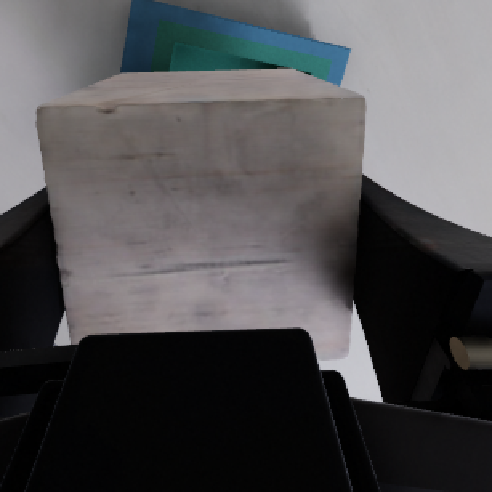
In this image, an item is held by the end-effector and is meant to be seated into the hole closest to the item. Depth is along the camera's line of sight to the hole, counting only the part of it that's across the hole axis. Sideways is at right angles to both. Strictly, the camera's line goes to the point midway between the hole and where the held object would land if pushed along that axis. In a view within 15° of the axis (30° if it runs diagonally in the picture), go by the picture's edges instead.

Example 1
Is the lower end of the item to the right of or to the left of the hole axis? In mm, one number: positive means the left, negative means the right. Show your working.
Leading end at (210, 149), hole at (230, 125)
Gap along the axis ≈ 32.3 mm
Pushed straight in, it lands at (204, 131)
Its miss has a component of 26.0 px to the left
Scale that way ≈ 1.7 px/mm
Offset = 26.0 / 1.7 = 15.3 mm
So: 15.3
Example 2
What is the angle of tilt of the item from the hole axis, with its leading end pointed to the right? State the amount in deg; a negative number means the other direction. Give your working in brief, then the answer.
Leading end at (210, 149)
50 mm back along its center line: (209, 196)
If it were straight, that would be at (226, 197)
The difference has a component of 14.7 px to the left
At about 2.87 px/mm, that's 14.7 / 2.87 = 5.1 mm
Its tail end leans asin(5.1 / 50) = 6° that way, so its leading end points to the right
So: 6
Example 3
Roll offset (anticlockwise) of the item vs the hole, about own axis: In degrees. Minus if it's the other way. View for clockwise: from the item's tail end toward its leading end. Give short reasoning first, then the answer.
Across its leading end, its midline runs from (129, 152) to (290, 147)
Matched to the hole, that would run from (130, 133) to (288, 165)
So it's rolled about 14° anticlockwise
So: 14
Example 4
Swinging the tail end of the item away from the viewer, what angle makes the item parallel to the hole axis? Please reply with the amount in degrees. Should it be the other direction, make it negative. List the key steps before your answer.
Leading end at (210, 149)
50 mm back along its center line: (209, 196)
If it were straight, that would be at (226, 197)
The difference has a component of 7.9 px toward the viewer
At about 2.59 px/mm, that's 7.9 / 2.59 = 3.1 mm
Its tail end leans asin(3.1 / 50) = 4° that way, so its leading end points away from the viewer
So: 4
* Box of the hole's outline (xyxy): [148, 41, 312, 196]
